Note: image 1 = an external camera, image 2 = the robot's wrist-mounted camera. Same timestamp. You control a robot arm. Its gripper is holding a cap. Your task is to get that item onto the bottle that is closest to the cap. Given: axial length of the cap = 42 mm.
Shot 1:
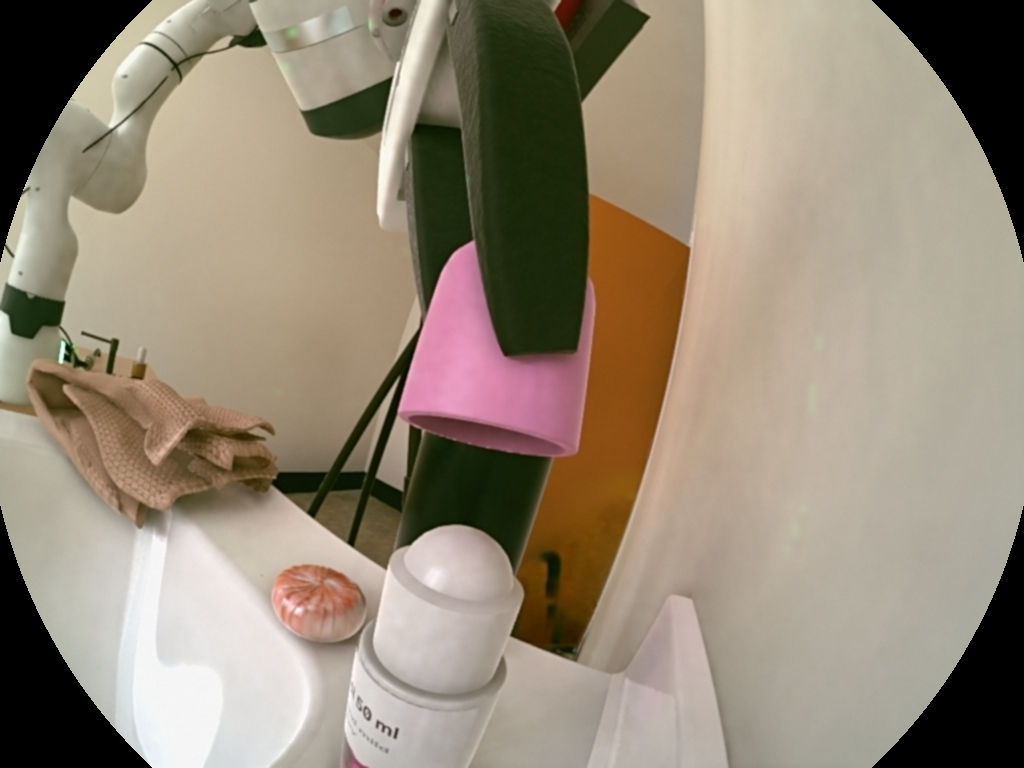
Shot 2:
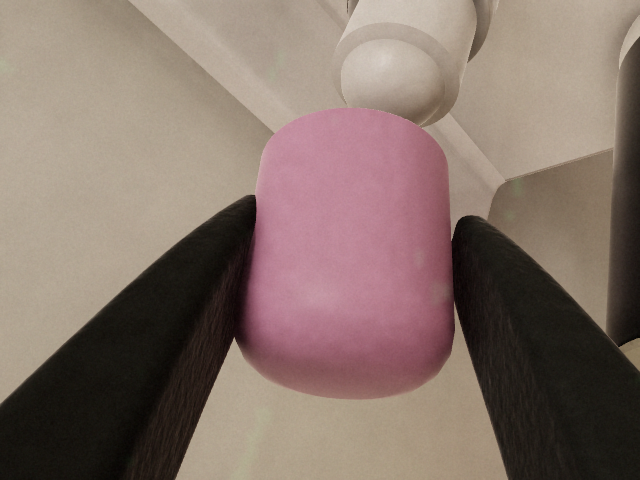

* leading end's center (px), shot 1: x=486, y=437
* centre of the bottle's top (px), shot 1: x=470, y=531
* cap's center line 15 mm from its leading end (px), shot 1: x=501, y=368
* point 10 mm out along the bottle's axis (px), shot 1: x=483, y=488
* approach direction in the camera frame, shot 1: [-0.28, 0.96, -0.07]
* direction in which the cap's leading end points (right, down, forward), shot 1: [-0.19, 0.94, -0.29]
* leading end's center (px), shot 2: x=353, y=175
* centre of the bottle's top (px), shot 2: x=380, y=114
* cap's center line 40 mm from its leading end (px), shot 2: x=339, y=373
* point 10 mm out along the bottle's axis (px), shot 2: x=368, y=147
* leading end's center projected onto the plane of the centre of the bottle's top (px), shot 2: x=379, y=105
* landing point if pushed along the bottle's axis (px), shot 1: x=459, y=530

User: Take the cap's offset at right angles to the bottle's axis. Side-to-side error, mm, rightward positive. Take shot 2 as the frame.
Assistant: -0.9 mm

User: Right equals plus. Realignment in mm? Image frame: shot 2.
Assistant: 0.9 mm

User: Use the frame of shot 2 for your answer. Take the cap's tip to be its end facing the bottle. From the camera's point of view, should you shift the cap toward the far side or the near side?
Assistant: The far side

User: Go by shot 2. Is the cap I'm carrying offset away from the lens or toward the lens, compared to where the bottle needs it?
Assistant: It's offset toward the lens.

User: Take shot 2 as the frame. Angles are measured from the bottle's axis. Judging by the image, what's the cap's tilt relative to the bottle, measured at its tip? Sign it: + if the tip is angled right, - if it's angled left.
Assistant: -13.2°

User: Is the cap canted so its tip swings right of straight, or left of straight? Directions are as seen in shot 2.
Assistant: Left

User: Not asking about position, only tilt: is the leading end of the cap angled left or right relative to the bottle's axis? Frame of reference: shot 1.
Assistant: right

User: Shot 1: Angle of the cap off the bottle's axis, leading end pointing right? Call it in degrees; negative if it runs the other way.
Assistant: 4.5

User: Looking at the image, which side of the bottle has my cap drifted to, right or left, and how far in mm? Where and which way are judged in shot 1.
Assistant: Left, 2.2 mm

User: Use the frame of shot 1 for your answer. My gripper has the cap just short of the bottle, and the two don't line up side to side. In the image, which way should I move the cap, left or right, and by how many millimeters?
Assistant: Right, 2.2 mm
